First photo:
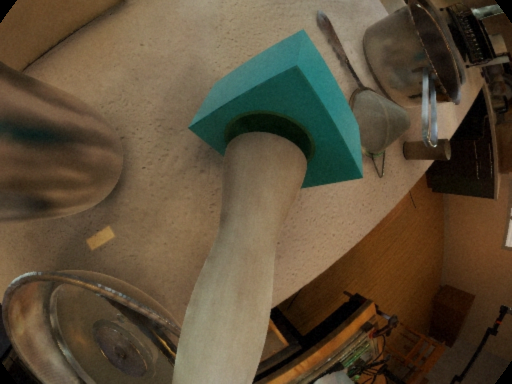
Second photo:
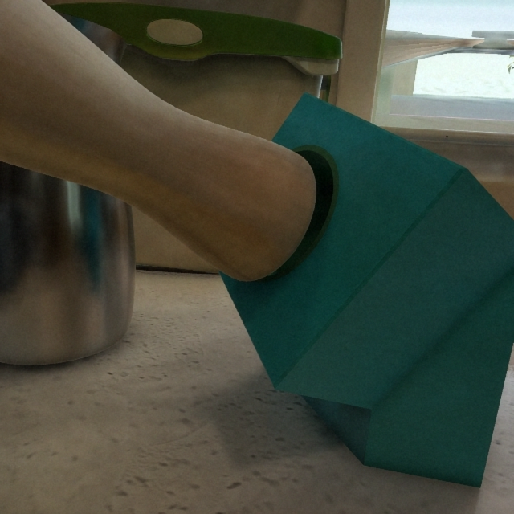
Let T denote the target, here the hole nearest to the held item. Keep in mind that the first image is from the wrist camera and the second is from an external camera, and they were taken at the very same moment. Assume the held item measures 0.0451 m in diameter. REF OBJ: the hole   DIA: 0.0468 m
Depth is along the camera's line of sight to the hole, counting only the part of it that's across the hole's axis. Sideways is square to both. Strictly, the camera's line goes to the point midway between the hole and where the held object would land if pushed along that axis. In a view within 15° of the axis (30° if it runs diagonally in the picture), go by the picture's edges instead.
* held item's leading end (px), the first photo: (266, 156)
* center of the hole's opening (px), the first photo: (268, 145)
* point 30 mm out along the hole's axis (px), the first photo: (256, 193)
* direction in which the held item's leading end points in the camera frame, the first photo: [0.22, -0.87, 0.43]
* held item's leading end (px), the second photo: (269, 219)
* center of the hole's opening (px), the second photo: (278, 212)
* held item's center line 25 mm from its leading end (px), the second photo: (207, 186)
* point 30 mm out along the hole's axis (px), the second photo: (207, 170)
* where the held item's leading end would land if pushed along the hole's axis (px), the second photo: (277, 224)
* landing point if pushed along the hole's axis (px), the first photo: (268, 151)
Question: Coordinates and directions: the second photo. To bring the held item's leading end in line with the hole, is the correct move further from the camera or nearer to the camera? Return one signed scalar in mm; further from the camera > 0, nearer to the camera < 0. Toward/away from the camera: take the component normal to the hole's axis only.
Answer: 3.1
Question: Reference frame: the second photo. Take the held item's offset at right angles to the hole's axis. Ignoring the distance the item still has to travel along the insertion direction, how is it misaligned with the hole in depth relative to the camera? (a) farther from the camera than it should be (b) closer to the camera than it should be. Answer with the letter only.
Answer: b
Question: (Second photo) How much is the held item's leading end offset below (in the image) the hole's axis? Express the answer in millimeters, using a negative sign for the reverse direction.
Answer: 3.8
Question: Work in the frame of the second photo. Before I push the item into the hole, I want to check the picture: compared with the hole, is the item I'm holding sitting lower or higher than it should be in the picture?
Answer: lower
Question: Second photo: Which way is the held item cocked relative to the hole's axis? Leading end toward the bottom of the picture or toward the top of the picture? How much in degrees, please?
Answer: 1 degree up
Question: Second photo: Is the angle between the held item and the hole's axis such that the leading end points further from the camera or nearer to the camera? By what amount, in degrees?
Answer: 0 degrees
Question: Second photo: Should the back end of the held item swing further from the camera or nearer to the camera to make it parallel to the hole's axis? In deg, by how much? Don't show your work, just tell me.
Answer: 0 degrees
